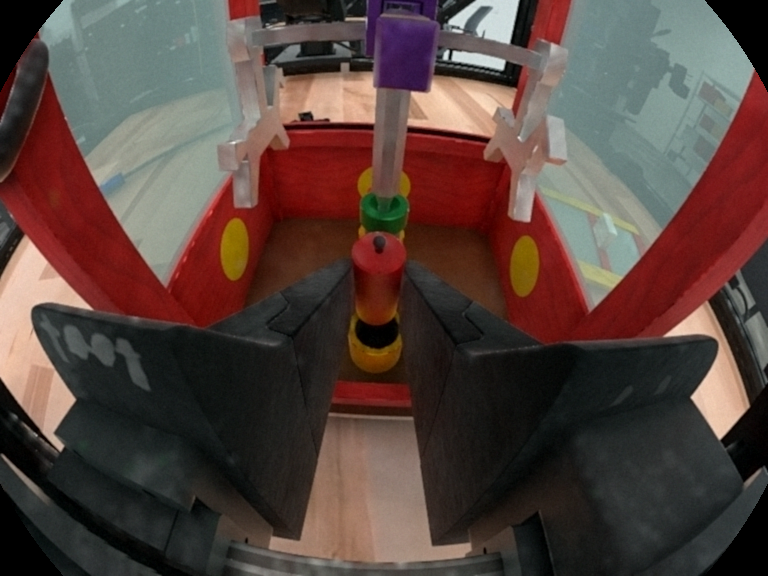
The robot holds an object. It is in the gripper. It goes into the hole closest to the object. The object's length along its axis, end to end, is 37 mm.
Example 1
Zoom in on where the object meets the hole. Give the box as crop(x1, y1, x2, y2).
crop(290, 160, 480, 350)
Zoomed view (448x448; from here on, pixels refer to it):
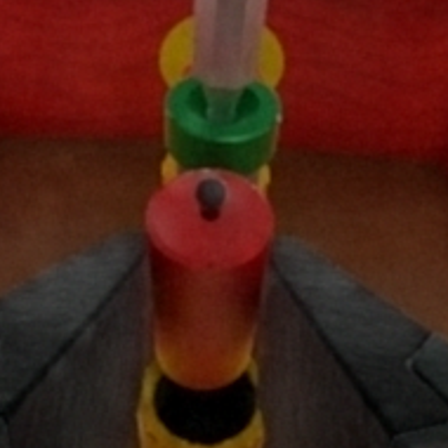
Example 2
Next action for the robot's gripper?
Swing the object's upper end 5° away from the viewer, pivoting on its lower end. Shift the object 0.8 mm to the right and 6.6 mm toward the viewer. Then guide it straight in.
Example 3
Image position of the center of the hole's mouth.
(204, 397)
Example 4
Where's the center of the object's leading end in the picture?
(203, 348)
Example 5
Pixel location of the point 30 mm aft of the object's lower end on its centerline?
(209, 224)
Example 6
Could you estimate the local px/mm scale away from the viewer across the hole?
6.0
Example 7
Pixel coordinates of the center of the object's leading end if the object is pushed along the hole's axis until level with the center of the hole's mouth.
(202, 359)
